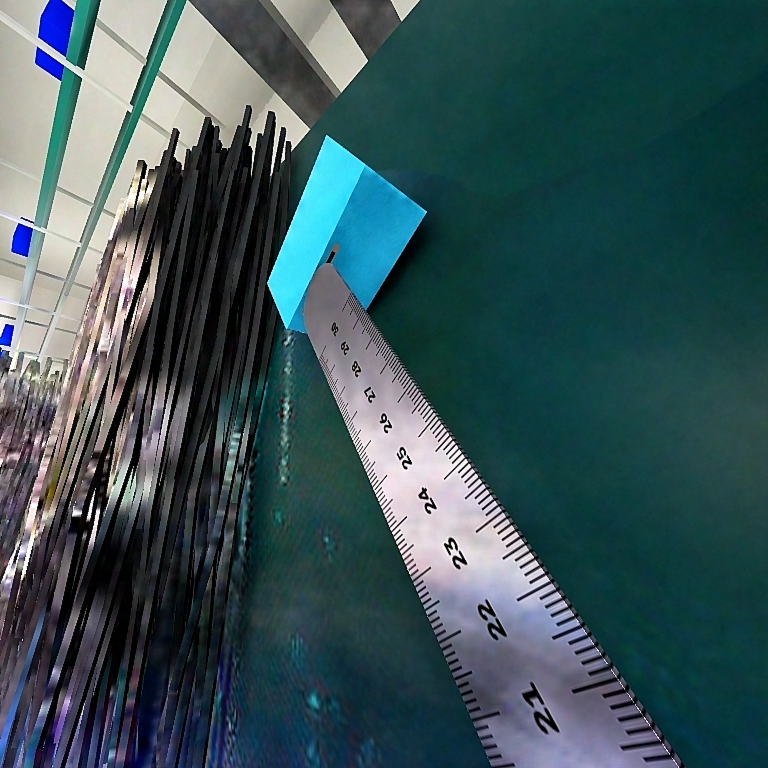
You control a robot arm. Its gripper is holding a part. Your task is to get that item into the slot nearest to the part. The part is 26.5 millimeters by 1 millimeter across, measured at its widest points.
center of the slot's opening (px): [319, 281]
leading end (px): [310, 283]
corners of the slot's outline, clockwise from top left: [331, 251], [335, 252], [308, 308], [304, 307]
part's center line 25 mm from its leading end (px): [329, 317]
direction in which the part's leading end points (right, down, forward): [-0.40, -0.67, 0.62]
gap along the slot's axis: 8.1 mm
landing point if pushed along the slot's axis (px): [304, 273]
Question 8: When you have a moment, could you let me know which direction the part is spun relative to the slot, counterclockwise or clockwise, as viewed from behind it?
Counterclockwise
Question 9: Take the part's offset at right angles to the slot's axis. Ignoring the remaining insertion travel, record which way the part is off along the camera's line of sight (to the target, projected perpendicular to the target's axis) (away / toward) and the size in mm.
Toward, 6.5 mm
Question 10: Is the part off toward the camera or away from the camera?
toward the camera
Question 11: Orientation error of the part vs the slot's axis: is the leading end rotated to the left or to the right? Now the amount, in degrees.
1 degree right
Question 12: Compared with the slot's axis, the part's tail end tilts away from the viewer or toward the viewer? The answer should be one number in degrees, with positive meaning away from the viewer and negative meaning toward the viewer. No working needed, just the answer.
-5
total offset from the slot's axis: 7.4 mm
